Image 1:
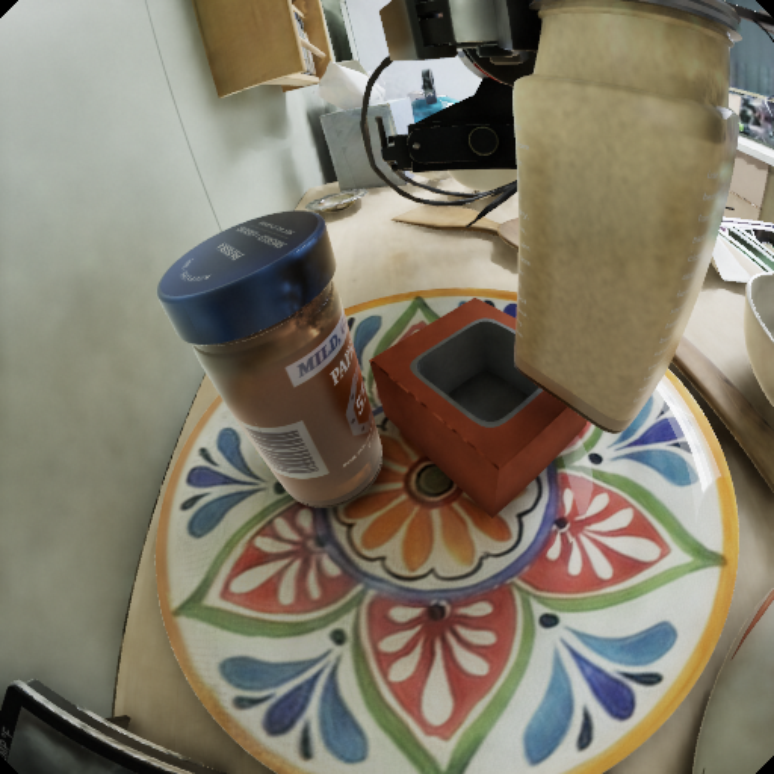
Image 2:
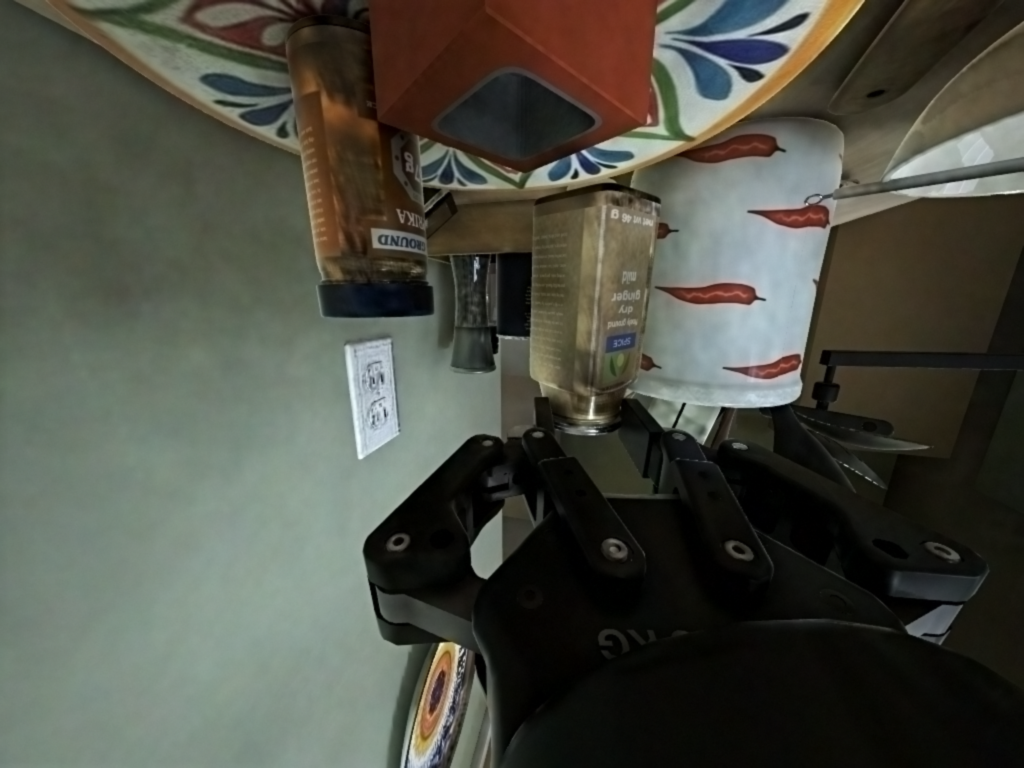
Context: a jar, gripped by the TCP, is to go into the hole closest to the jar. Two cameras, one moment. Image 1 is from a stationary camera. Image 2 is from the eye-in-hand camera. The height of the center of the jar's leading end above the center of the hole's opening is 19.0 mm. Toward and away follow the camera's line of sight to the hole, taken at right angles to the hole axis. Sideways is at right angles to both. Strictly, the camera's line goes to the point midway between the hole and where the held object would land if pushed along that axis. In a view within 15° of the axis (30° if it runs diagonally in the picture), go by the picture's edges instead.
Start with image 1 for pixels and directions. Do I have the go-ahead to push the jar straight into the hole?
No. Tilt the jar's back end 4° to the far side, pivoting on its leading end. Move the jar 38.6 mm left and 12.8 mm to the far side. Then push it straight in.
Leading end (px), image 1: (594, 364)
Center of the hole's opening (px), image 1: (488, 364)
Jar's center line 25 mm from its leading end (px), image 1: (610, 303)
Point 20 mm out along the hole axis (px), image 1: (488, 323)
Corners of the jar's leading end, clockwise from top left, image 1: (505, 367), (574, 307), (671, 363), (616, 445)
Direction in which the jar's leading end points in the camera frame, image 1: [0.20, 0.64, 0.74]
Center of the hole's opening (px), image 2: (515, 125)
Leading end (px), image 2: (596, 198)
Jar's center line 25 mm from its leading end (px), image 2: (592, 259)
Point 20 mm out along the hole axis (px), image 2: (515, 185)
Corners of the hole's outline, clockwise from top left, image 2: (430, 127), (510, 64), (603, 123), (518, 161)
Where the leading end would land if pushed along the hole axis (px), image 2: (599, 149)
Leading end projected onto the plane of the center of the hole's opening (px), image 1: (583, 403)
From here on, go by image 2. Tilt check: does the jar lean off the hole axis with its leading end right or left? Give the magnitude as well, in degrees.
1° right
